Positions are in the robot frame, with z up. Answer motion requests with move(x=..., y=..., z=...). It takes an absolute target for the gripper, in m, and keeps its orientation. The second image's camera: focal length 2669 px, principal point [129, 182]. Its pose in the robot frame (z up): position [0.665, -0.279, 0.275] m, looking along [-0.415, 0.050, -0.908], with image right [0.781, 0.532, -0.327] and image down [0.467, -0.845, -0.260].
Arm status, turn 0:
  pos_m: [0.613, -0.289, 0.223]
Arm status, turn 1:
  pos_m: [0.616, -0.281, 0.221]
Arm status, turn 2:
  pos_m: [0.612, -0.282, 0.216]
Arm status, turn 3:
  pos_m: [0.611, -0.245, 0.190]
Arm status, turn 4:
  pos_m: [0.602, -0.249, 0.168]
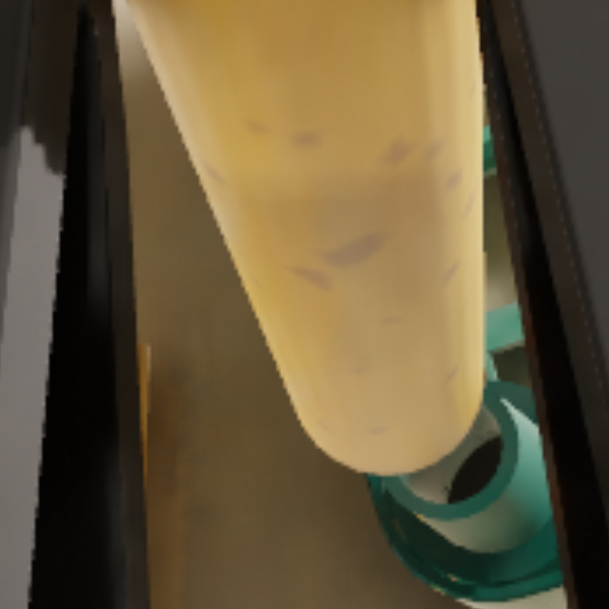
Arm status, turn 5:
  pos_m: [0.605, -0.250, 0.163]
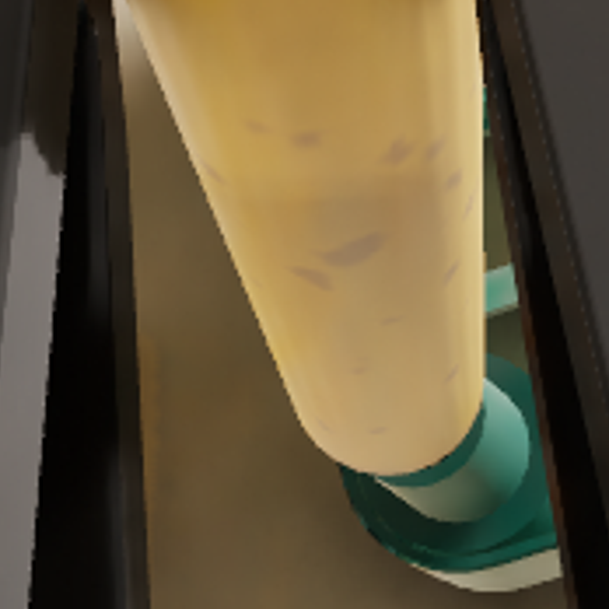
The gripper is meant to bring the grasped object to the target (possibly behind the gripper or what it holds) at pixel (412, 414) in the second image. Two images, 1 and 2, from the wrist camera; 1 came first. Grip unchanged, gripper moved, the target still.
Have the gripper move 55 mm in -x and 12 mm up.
move(x=0.550, y=-0.250, z=0.175)
